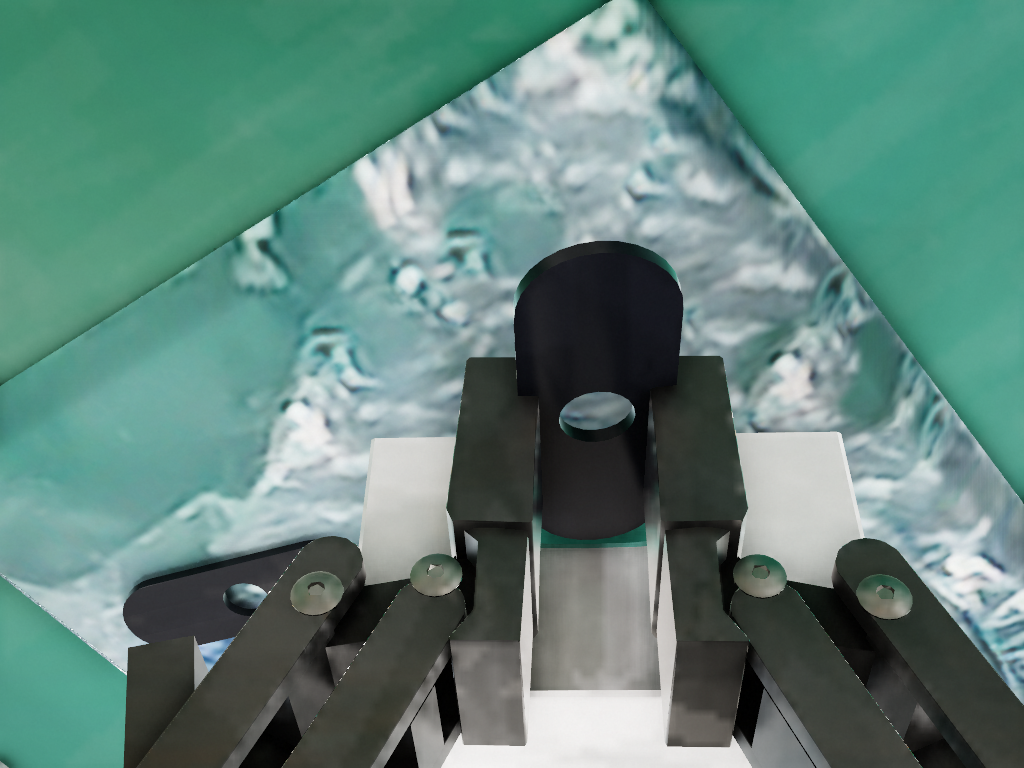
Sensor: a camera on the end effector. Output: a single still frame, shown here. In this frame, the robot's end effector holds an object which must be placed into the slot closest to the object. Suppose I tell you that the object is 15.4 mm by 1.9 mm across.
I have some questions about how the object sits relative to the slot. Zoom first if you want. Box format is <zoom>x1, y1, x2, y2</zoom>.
<zoom>370, 140, 940, 710</zoom>
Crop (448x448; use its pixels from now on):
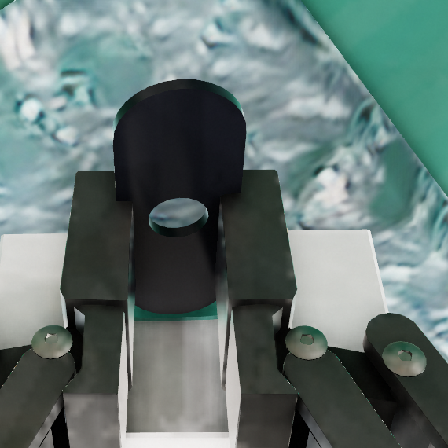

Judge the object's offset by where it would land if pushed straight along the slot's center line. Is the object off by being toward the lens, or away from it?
Toward the lens, 2 mm.

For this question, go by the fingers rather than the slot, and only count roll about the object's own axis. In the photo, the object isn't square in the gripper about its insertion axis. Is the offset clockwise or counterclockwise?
Counterclockwise

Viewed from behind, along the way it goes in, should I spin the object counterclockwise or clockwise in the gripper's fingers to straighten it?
clockwise

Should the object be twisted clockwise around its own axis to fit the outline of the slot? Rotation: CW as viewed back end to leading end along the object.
Yes

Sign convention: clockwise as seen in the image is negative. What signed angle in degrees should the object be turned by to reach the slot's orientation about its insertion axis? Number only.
-4.2

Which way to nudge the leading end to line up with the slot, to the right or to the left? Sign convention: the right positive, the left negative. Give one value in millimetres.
-1

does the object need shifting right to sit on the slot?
no

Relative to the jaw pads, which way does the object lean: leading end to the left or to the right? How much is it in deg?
0.0 degrees
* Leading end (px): [176, 309]
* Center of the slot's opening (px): [170, 302]
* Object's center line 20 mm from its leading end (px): [177, 218]
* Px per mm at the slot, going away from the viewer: 5.6
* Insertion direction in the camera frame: [0.04, 0.68, 0.74]
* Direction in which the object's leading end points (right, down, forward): [0.04, 0.67, 0.74]
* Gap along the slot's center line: 1 mm
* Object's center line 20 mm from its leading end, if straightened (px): [178, 217]
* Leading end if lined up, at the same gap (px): [170, 298]
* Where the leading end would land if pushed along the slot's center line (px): [175, 313]
